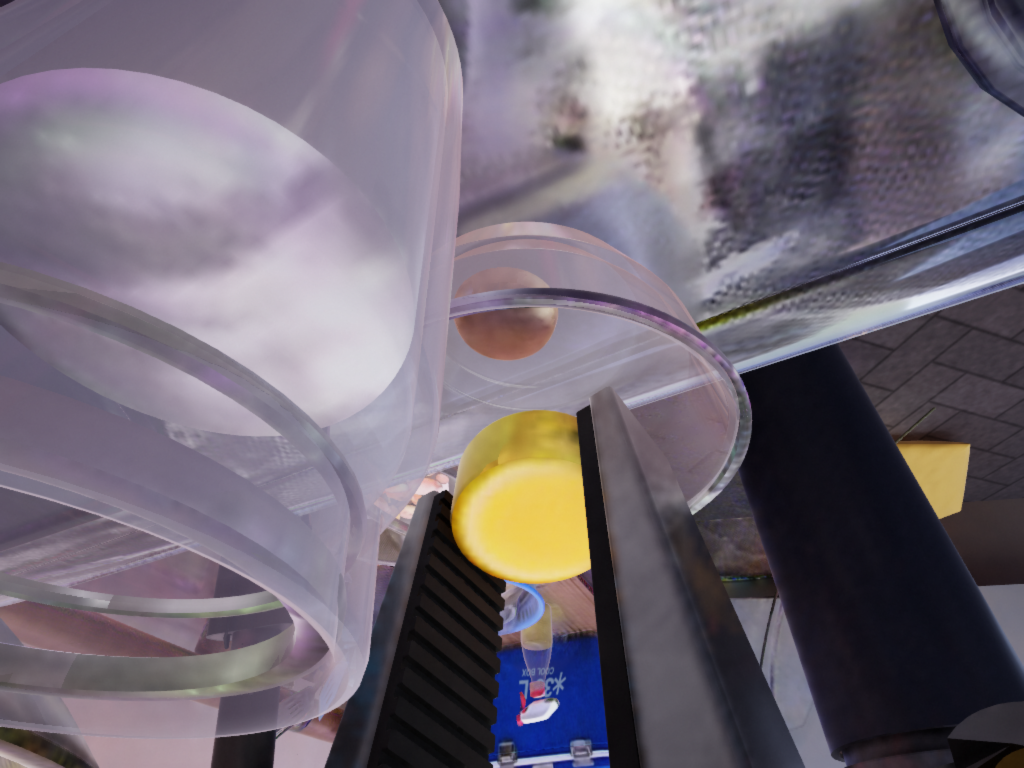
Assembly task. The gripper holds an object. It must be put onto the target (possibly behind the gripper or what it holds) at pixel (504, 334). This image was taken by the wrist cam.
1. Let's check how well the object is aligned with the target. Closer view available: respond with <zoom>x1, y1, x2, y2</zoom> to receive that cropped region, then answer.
<zoom>380, 210, 730, 560</zoom>
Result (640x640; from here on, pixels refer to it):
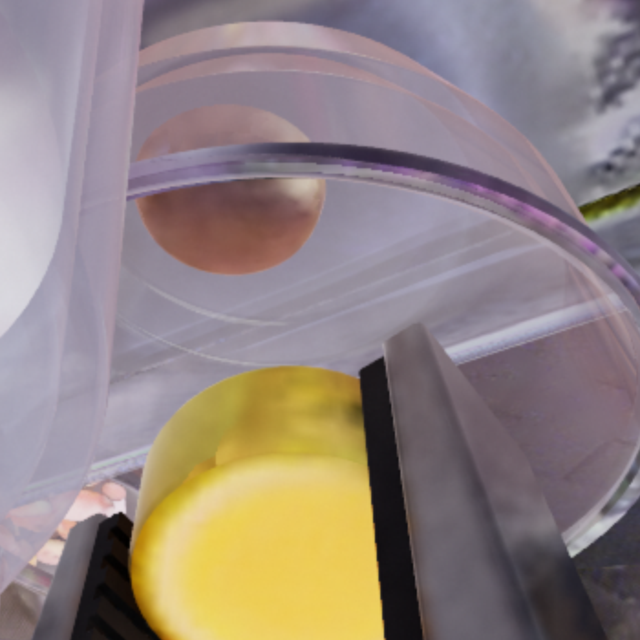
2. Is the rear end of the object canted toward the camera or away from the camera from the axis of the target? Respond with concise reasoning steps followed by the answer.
If it were straight, the object would be seen about 56° from end-on
It's seen about 41° from end-on
Its rear end leans 56 - 41 = 15° toward the camera, so its leading end points away from the camera
Answer: Toward
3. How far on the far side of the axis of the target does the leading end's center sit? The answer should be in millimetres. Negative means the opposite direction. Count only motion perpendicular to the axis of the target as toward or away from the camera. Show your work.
Leading end at (285, 483), target at (227, 228)
Gap along the axis ≈ 32.1 mm
Pushed straight on, it lands at (278, 276)
Its miss has a component of 48.7 px away from the camera
Scale that way ≈ 5.75 px/mm
Offset = 48.7 / 5.75 = 8.5 mm
Answer: 8.5
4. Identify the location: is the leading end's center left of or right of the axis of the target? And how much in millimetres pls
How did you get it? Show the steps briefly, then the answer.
Leading end at (285, 483), target at (227, 228)
Gap along the axis ≈ 32.1 mm
Pushed straight on, it lands at (278, 276)
Its miss has a component of 49.7 px right
Scale that way ≈ 7.89 px/mm
Offset = 49.7 / 7.89 = 6.3 mm
Answer: 6.3 mm right
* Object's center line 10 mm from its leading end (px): (290, 549)
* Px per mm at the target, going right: 8.1
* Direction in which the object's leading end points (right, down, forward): [-0.01, -0.53, 0.85]
